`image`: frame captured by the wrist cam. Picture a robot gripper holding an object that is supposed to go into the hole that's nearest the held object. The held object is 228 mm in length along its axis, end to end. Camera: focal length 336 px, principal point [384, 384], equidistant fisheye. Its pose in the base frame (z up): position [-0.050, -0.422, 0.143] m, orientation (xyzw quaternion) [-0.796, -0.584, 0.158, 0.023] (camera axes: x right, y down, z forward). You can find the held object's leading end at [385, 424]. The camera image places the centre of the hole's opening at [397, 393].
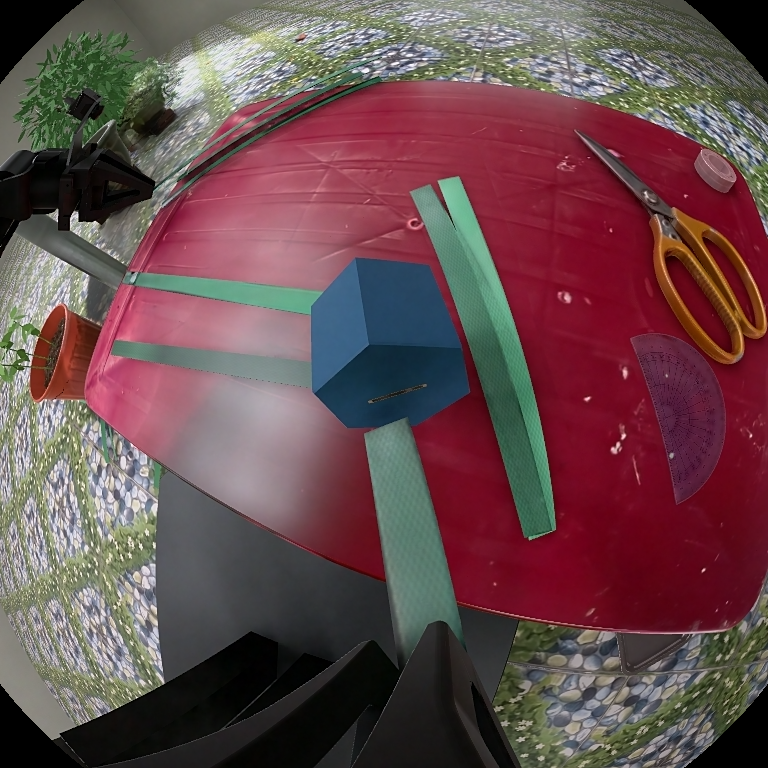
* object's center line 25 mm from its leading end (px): [396, 487]
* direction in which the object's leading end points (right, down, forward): [-0.12, -0.65, 0.75]
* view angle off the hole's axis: 57.9°
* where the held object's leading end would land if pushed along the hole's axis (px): [383, 409]
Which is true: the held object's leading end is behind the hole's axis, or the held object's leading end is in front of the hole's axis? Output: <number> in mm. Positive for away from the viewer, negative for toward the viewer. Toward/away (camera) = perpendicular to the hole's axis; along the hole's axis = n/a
8.9
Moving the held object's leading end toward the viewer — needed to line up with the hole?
yes
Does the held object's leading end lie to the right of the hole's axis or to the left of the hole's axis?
left
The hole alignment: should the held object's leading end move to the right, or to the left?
right
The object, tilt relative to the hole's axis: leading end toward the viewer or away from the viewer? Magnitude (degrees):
away, 14.6°
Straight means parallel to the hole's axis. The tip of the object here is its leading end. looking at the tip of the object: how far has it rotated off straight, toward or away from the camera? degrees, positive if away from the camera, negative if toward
+14.6°
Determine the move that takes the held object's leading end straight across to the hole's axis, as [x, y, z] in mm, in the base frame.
[-2.2, 7.1, 7.3]
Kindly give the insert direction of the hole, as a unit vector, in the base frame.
[-0.95, 0.04, -0.32]
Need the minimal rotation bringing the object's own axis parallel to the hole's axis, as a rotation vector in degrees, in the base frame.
[1, 14, -3]
